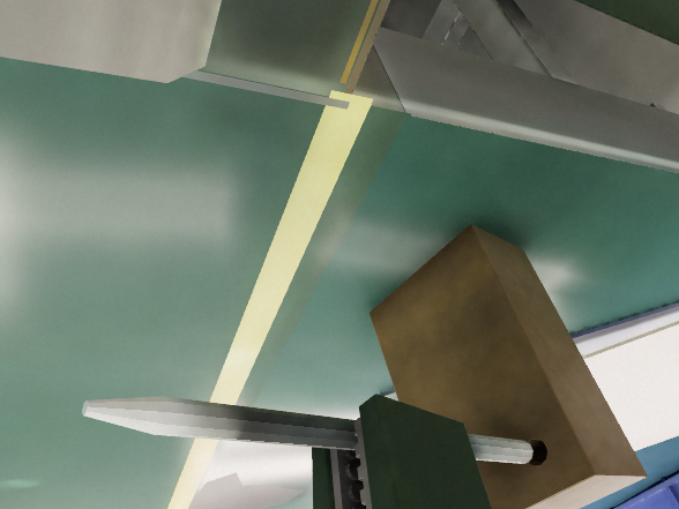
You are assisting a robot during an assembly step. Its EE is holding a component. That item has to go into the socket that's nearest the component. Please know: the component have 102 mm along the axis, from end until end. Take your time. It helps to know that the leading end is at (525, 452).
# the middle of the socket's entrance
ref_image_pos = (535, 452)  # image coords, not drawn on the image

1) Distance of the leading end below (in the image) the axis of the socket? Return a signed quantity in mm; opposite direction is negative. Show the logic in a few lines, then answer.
Leading end at (525, 452), socket at (535, 452)
Gap along the axis ≈ 0.7 mm
Pushed straight in, it lands at (527, 452)
Its miss has a component of 1.0 px down in the image
Scale that way ≈ 4.21 px/mm
Offset = 1.0 / 4.21 = 0.2 mm
Final answer: 0.2
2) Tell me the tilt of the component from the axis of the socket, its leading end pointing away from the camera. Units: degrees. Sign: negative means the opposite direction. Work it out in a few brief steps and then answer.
Leading end at (525, 452)
50 mm back along its center line: (374, 437)
If it were straight, that would be at (380, 441)
The difference has a component of 6.9 px away from the camera
At about 3.74 px/mm, that's 6.9 / 3.74 = 1.8 mm
Its rear end leans asin(1.8 / 50) = 2° that way, so its leading end points towards the camera
Final answer: -2
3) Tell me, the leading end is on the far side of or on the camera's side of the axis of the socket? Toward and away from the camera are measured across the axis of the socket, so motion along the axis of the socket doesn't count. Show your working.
Leading end at (525, 452), socket at (535, 452)
Gap along the axis ≈ 0.7 mm
Pushed straight in, it lands at (527, 452)
Its miss has a component of 7.9 px away from the camera
Scale that way ≈ 3.67 px/mm
Offset = 7.9 / 3.67 = 2.2 mm
Final answer: Far side
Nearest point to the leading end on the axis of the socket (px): (533, 451)
